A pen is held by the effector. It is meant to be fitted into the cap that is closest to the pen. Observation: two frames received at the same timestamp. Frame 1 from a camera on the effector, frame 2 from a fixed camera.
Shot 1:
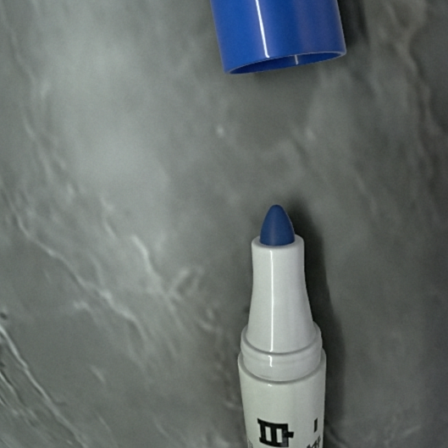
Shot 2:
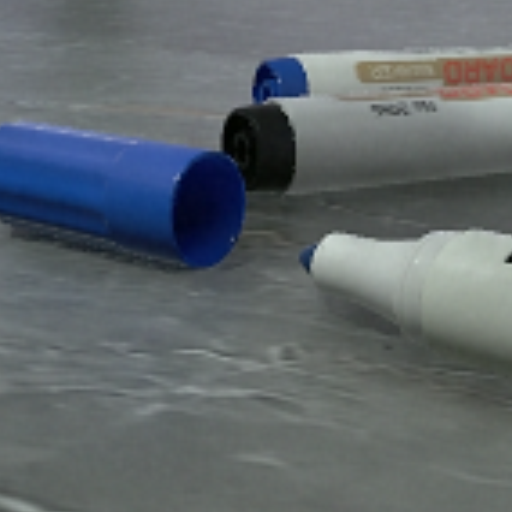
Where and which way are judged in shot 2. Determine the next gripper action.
Tilt the pen's back end 8° away from the viewer, pivoting on its leading end. Shift the pen 3.0 mm toward the top of the picture and 3.5 mm away from the viewer. Then guide it straight in.
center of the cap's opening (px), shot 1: [285, 62]
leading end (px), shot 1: [276, 204]
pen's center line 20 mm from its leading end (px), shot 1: [281, 336]
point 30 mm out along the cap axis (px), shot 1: [322, 293]
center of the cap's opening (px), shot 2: [208, 210]
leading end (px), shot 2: [301, 256]
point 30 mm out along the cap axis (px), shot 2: [418, 250]
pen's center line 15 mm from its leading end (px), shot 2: [401, 280]
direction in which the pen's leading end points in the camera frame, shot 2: [-0.71, -0.27, 0.65]
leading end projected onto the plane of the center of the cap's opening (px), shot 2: [185, 232]
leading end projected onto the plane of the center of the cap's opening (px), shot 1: [250, 70]
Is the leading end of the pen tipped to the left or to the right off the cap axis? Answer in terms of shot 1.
right
